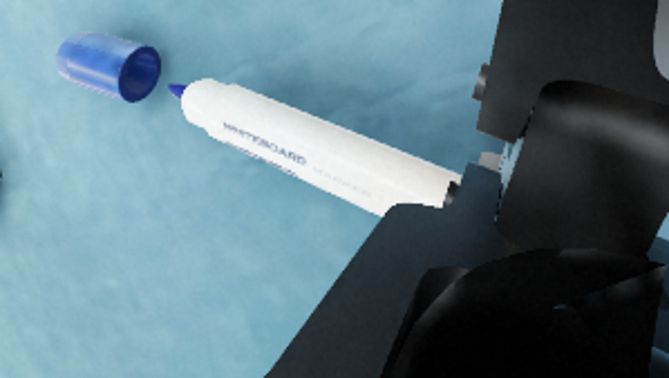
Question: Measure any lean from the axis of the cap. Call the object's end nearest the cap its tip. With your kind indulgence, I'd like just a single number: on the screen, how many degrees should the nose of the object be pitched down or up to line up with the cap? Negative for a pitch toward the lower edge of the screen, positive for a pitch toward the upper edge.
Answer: -5°

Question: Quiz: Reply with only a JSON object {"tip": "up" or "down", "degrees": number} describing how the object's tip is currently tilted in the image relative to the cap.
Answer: {"tip": "up", "degrees": 5}

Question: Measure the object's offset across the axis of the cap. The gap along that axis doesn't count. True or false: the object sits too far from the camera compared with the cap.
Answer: False

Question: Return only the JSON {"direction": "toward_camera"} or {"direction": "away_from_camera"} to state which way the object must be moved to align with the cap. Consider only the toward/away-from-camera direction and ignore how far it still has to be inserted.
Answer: {"direction": "away_from_camera"}
